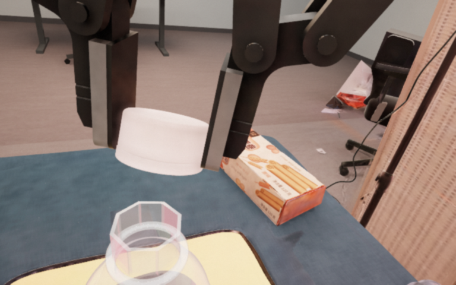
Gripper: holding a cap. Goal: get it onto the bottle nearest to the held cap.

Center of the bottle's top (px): (147, 223)
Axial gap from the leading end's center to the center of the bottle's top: 21 mm
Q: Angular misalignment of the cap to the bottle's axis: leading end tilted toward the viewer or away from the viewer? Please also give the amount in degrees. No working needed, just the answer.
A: Toward, 18.5°
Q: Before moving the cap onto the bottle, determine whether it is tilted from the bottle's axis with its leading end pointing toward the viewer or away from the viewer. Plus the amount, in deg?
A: Toward, 18.5°
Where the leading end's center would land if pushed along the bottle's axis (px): (160, 202)
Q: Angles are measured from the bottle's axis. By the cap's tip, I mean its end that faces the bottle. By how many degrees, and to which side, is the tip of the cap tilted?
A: 10.2° to the left
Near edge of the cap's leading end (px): (164, 174)
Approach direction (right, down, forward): [-0.12, 0.86, 0.50]
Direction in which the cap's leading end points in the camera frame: [-0.22, 0.96, 0.16]
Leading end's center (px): (160, 160)
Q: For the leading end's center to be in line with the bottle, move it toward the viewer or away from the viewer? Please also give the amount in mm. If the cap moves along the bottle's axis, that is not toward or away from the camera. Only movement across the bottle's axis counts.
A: Toward, 11 mm
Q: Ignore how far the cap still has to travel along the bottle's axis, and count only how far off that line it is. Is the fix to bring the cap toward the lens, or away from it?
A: Toward the lens, 11 mm.
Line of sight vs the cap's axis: 74.5°
